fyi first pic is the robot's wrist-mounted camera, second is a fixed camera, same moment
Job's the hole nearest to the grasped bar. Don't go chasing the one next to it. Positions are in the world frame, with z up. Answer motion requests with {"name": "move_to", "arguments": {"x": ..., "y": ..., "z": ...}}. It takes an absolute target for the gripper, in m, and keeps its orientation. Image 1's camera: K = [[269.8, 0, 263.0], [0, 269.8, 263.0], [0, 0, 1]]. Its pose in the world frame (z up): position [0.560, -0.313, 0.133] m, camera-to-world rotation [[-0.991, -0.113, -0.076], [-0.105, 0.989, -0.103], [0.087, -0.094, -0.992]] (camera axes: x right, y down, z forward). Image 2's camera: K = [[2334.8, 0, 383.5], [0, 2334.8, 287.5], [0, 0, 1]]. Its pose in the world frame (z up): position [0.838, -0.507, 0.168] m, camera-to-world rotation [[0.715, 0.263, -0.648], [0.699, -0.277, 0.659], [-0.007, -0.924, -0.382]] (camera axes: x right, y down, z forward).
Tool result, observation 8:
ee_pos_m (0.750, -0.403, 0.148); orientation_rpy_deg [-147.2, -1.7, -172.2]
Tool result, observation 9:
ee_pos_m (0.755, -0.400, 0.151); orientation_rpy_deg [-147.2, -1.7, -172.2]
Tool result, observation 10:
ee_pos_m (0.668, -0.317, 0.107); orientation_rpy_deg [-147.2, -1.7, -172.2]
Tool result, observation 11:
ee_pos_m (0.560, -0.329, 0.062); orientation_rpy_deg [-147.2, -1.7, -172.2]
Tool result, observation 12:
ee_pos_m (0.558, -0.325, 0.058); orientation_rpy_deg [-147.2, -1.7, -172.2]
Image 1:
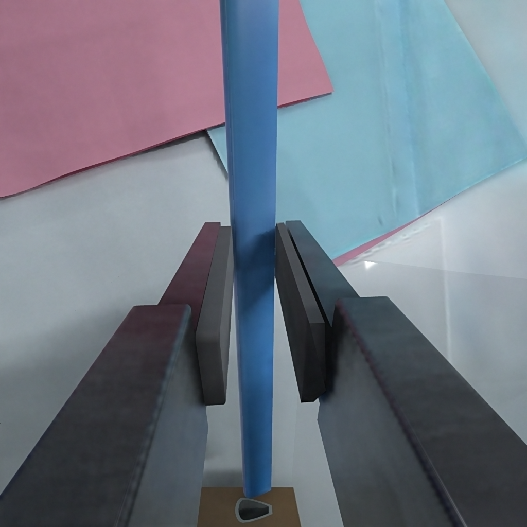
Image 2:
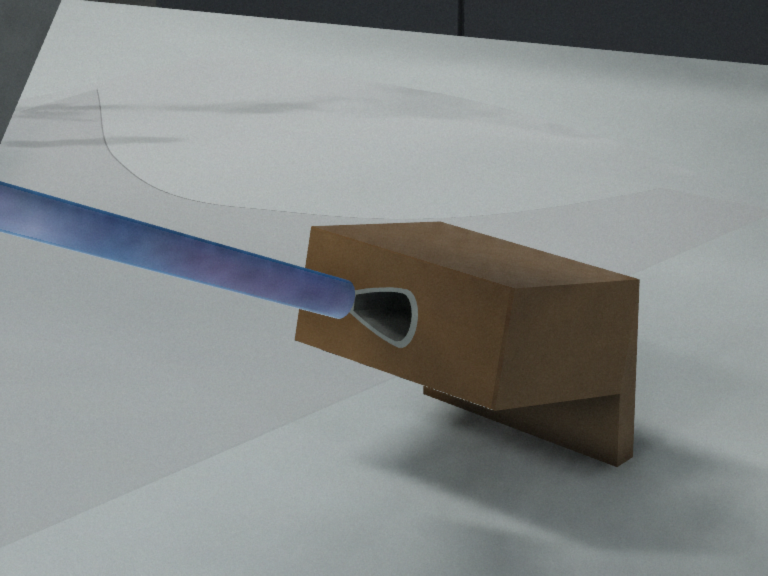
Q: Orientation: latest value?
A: [-147.2, -1.7, -172.2]

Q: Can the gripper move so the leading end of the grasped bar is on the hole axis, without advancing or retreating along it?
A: {"name": "move_to", "arguments": {"x": 0.558, "y": -0.326, "z": 0.054}}
